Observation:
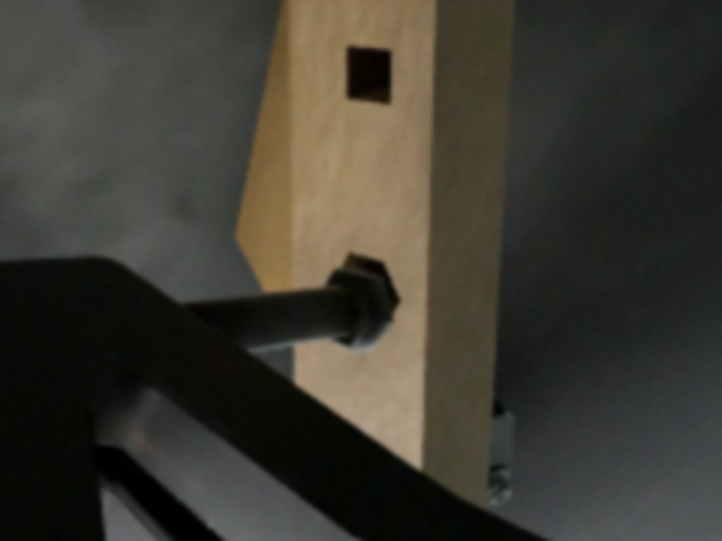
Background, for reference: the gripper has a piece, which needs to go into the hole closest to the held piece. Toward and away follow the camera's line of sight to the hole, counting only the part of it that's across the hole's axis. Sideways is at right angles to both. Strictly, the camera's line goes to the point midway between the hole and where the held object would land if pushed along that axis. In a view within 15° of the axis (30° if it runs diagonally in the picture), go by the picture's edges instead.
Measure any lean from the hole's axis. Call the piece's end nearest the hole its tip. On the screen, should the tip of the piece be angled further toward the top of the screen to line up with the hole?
Yes
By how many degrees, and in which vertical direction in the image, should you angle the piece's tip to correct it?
15° up
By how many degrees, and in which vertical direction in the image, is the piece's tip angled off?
15° down
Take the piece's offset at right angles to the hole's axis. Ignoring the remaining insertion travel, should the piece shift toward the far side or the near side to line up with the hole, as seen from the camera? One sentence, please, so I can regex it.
It should shift toward the far side.
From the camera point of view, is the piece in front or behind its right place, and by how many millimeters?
In front, 9 mm
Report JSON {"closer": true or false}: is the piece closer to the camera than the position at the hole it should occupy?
{"closer": true}
